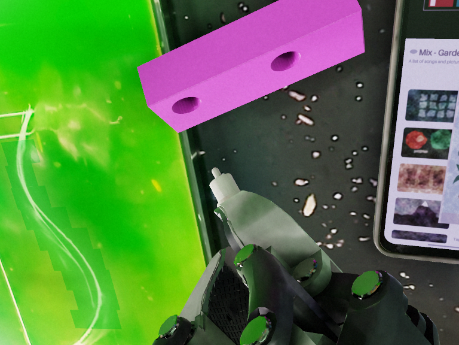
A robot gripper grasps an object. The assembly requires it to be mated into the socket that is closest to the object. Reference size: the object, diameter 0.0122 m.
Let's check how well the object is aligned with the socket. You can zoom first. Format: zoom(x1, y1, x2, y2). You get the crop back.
zoom(70, 40, 270, 240)
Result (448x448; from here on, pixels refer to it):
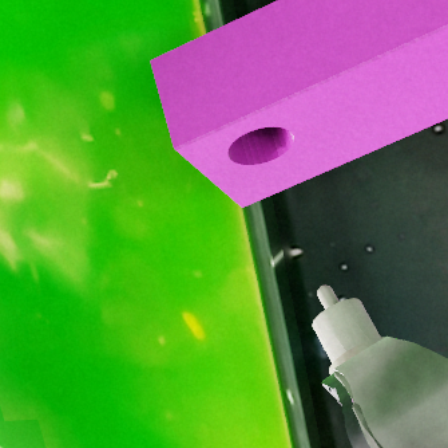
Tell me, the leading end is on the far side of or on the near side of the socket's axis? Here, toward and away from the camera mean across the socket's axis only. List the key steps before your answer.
Leading end at (321, 286), socket at (261, 146)
Gap along the axis ≈ 32.0 mm
Pushed straight in, it lands at (275, 139)
Its miss has a component of 2.6 px to the near side
Scale that way ≈ 2.6 px/mm
Offset = 2.6 / 2.6 = 1.0 mm
=> near side
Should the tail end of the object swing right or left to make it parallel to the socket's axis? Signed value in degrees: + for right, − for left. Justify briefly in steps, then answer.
Leading end at (321, 286)
10 mm back along its center line: (346, 331)
If it were straight, that would be at (337, 335)
The difference has a component of 10.0 px right
At about 5.57 px/mm, that's 10.0 / 5.57 = 1.8 mm
Its tail end leans asin(1.8 / 10) = 10° that way, so its leading end points left
=> -10
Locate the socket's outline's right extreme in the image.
(293, 136)
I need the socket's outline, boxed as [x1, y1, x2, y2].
[228, 126, 293, 165]
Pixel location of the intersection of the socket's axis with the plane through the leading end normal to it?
(305, 293)
